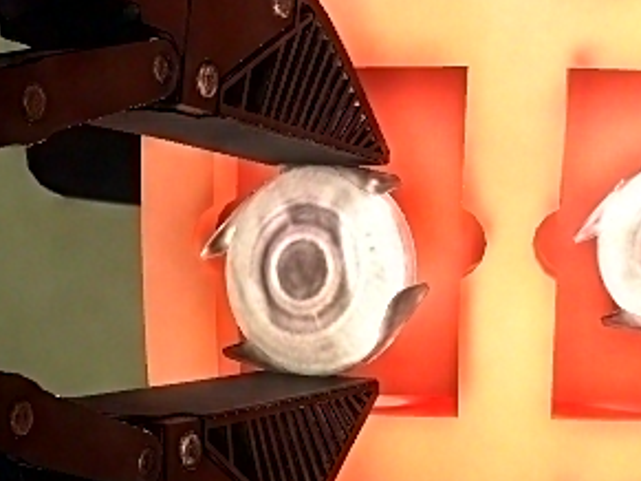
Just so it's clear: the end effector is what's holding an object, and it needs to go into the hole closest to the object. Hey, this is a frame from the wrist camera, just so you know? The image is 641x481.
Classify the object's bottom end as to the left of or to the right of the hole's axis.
Right
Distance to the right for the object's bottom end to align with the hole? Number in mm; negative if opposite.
-6
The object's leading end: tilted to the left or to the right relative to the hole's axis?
Right
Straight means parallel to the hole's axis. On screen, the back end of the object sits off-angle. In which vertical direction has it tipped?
Up
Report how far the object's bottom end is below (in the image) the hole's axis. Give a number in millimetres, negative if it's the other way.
+1
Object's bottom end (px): (327, 270)
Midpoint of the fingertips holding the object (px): (327, 270)
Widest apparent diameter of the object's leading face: 206 px
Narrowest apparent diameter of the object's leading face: 174 px
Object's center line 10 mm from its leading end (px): (302, 269)
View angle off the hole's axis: 17.8°
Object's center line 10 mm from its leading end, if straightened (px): (314, 280)
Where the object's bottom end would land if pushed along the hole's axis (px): (359, 247)
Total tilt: 18.4°
